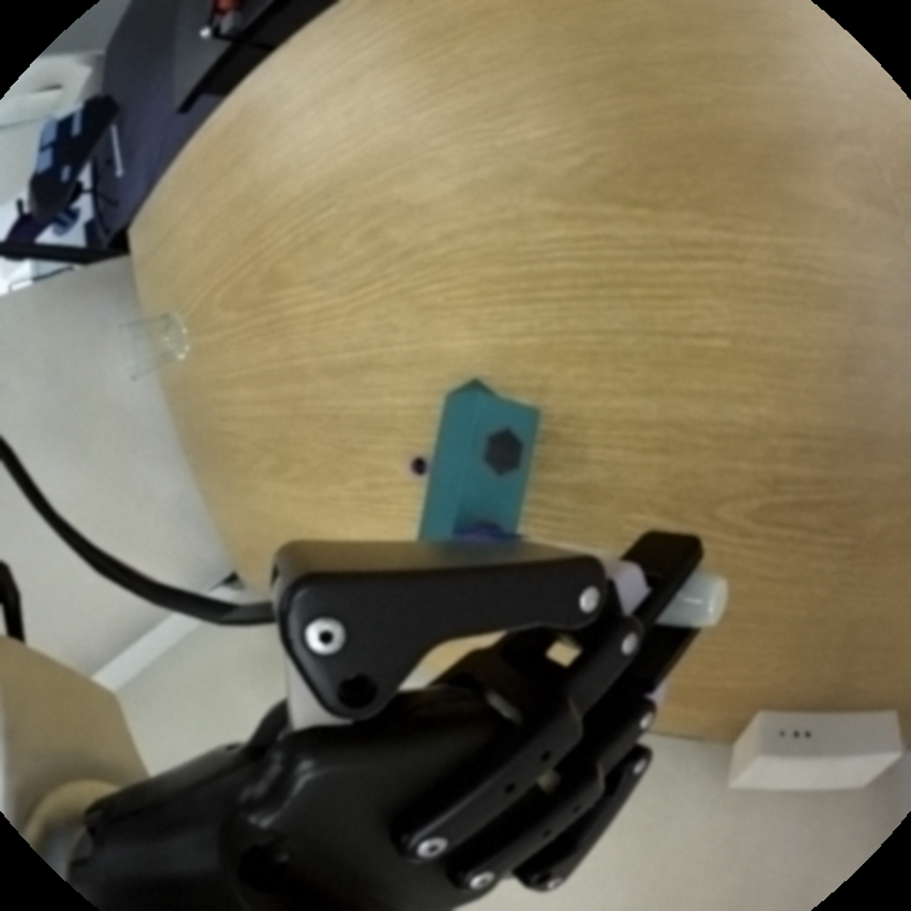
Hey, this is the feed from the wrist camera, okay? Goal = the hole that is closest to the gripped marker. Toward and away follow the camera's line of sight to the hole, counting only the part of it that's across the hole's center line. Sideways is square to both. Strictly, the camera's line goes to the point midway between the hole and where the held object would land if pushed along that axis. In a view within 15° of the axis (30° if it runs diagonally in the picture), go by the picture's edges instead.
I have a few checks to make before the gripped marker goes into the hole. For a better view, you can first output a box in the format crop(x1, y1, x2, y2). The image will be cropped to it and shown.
crop(370, 470, 520, 620)
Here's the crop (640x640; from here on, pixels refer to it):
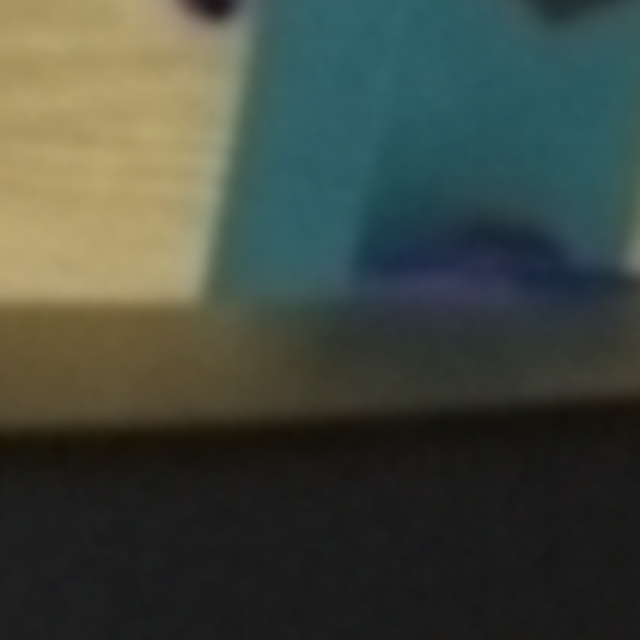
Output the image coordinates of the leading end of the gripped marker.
(394, 317)
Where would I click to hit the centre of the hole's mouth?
(492, 318)
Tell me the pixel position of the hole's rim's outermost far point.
(563, 359)
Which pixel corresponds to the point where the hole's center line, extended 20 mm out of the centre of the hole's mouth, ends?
(580, 366)
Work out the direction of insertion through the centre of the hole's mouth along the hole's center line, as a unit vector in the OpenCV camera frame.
[-0.43, -0.08, 0.90]
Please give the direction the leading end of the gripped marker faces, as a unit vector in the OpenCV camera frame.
[-0.54, 0.04, 0.84]
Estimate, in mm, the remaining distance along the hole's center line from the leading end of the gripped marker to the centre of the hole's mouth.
2 mm
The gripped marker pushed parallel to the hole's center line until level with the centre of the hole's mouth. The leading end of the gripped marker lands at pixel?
(388, 313)
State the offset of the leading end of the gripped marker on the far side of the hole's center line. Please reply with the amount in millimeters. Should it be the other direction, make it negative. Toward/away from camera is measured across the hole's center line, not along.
-13
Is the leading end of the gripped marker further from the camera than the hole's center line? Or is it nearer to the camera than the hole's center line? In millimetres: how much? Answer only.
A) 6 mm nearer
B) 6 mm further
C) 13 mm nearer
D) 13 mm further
C
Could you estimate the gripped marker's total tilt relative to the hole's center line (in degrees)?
9.5°
